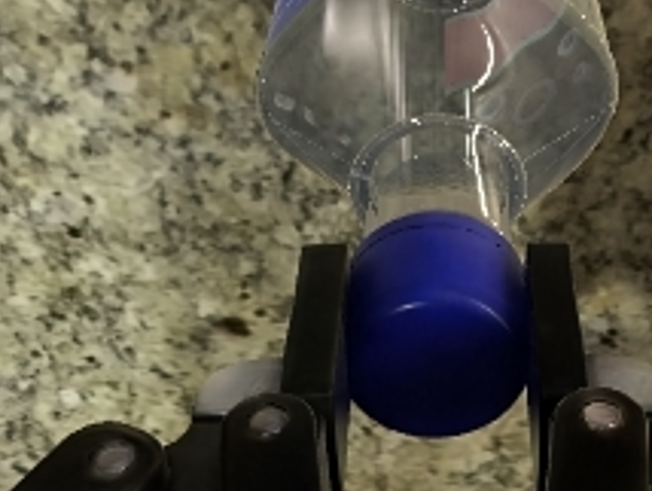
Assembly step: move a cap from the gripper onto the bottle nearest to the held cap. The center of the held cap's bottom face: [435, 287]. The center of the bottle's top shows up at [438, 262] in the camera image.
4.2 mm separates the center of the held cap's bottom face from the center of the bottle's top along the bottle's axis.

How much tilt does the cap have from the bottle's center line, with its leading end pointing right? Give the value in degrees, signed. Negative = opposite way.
0
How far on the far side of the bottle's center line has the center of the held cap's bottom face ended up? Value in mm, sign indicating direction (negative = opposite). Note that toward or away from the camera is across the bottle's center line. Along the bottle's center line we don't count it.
1.9
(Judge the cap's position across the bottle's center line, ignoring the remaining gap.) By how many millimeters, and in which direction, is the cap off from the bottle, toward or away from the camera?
1.9 mm away from the camera
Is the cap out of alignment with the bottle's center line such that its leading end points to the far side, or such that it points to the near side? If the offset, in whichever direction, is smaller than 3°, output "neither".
Far side
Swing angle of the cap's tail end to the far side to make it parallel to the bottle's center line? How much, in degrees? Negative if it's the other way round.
5
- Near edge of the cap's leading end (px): [435, 210]
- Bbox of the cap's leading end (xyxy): [343, 210, 526, 359]
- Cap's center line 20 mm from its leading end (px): [434, 365]
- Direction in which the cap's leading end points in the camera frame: [-0.02, -0.52, 0.85]
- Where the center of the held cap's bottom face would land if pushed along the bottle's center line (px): [435, 271]
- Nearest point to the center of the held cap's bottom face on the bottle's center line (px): [438, 279]
